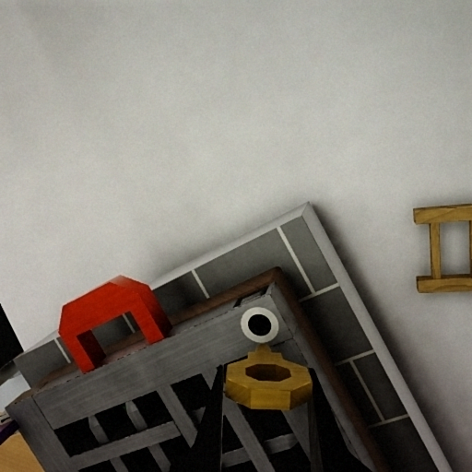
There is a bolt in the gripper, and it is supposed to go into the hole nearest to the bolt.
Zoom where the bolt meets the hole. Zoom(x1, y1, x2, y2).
zoom(200, 300, 320, 420)
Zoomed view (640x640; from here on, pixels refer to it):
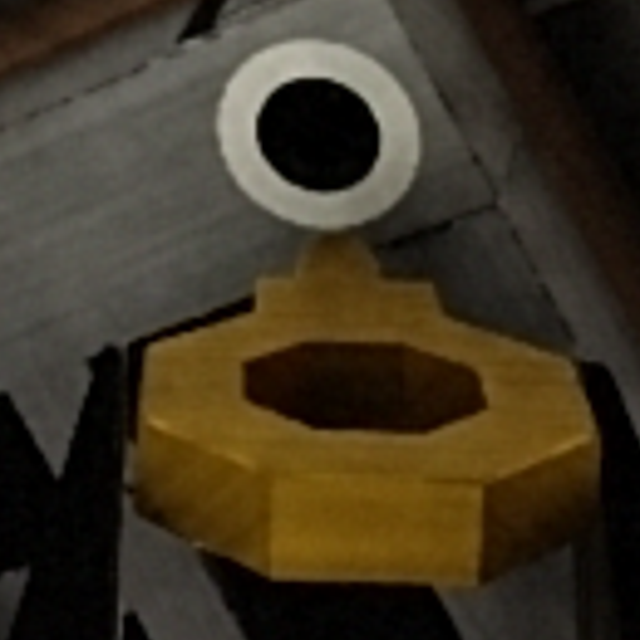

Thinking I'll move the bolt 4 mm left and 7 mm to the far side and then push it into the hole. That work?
Not yet. That move goes the wrong way. Tilt the bolt's tail end 9° left and 15° to the far side, pivoting on its leading end. Shift the bolt 4 mm left and 7 mm to the near side. Then slide it straight in.
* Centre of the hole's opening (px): [318, 135]
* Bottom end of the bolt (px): [334, 257]
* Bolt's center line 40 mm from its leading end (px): [369, 488]
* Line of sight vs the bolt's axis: 18°
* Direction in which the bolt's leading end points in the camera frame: [0.01, -0.06, 1.00]
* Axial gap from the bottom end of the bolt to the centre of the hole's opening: 3 mm
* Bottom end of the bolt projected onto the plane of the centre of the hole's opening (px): [343, 235]
